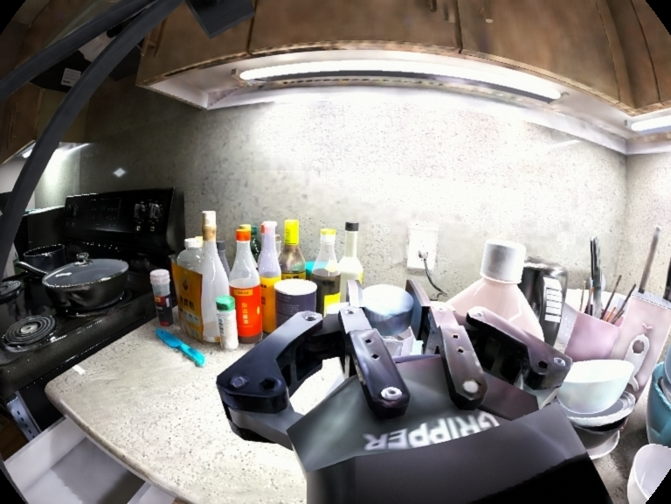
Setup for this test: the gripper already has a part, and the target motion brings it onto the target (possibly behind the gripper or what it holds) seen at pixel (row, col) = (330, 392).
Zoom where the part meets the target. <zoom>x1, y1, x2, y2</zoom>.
<zoom>330, 260, 440, 370</zoom>
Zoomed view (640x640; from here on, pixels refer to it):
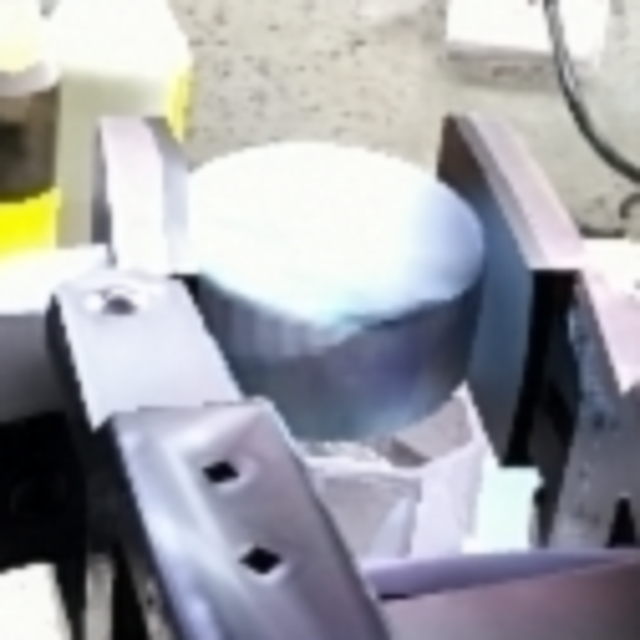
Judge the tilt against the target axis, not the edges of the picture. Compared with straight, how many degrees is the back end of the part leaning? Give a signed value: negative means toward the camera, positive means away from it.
-12°
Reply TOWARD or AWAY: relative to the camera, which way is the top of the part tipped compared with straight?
TOWARD
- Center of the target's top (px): (363, 412)
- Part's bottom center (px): (310, 341)
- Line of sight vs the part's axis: 53°
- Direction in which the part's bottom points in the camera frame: [-0.02, 0.92, 0.40]
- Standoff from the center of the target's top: 7 mm
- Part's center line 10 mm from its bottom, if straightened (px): (322, 250)
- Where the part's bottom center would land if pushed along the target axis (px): (302, 405)
